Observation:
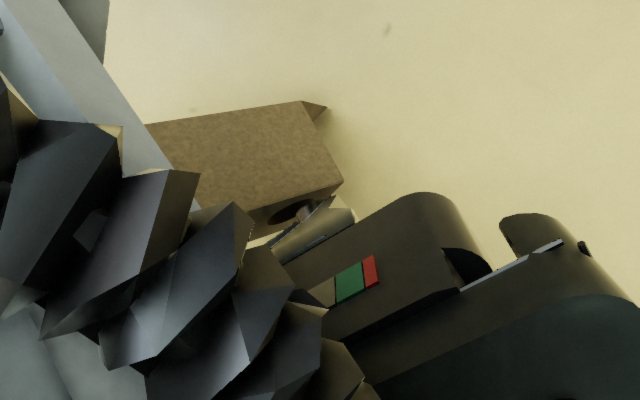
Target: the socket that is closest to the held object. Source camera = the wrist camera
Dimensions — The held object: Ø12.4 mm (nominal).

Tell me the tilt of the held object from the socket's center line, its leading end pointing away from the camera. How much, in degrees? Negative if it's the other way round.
+2
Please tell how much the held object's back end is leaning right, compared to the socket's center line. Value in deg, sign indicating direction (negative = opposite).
-1
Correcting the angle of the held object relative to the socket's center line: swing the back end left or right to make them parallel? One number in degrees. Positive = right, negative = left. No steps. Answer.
+1
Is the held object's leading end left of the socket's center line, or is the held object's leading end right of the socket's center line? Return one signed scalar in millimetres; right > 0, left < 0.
+7
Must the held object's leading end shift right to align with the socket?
no
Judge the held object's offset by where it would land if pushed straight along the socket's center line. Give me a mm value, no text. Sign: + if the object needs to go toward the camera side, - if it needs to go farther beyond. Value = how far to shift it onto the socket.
3
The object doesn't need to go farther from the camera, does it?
No, it doesn't.
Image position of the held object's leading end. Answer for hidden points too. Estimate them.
(311, 206)
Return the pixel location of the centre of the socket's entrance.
(290, 212)
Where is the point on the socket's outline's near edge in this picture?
(287, 206)
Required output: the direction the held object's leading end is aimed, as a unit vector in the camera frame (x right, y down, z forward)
[-0.44, -0.85, 0.27]
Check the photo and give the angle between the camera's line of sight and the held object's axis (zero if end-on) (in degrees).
75°
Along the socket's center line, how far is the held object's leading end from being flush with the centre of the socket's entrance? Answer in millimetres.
1 mm
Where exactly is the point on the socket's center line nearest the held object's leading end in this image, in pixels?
(292, 214)
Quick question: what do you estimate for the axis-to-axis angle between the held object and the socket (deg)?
2°
